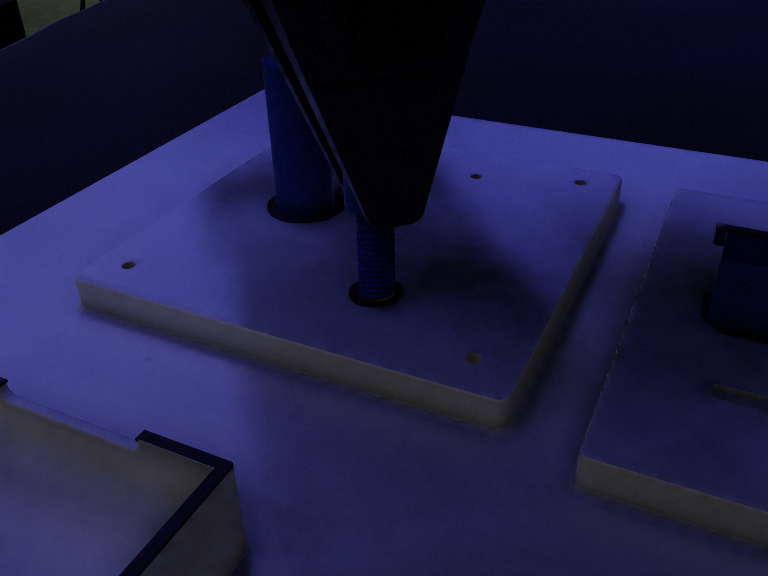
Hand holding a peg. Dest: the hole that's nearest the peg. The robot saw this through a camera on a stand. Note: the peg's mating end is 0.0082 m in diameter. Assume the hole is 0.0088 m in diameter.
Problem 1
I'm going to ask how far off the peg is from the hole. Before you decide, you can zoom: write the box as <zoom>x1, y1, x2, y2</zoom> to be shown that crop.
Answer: <zoom>310, 200, 460, 350</zoom>
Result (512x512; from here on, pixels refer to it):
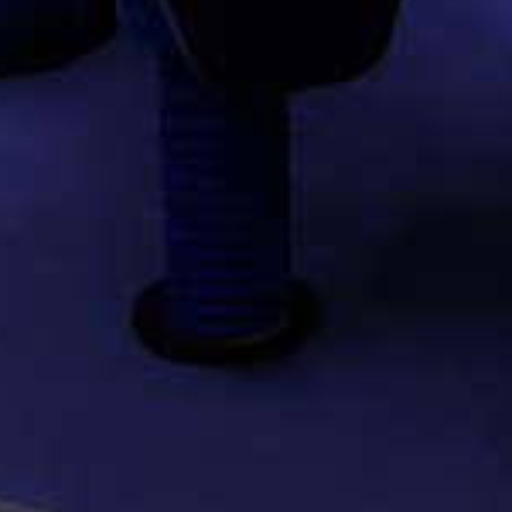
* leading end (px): (228, 309)
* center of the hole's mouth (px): (224, 313)
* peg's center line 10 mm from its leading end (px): (225, 170)
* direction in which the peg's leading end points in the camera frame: [0.02, 0.88, 0.47]
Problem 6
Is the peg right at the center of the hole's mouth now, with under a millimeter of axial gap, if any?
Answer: no
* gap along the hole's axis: 3.4 mm
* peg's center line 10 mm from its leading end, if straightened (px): (224, 177)
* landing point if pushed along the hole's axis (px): (230, 351)
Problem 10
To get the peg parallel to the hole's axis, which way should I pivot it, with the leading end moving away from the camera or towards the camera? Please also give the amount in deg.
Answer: away, 5°
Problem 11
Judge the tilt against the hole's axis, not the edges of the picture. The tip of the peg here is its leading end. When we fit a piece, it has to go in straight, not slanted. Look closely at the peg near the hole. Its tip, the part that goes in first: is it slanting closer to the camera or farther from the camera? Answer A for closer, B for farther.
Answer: A
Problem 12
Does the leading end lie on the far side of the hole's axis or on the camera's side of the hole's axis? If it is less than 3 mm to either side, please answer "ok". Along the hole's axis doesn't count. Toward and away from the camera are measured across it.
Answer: camera's side
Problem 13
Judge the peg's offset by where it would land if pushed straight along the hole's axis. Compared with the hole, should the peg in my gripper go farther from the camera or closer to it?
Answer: It should go farther from the camera.
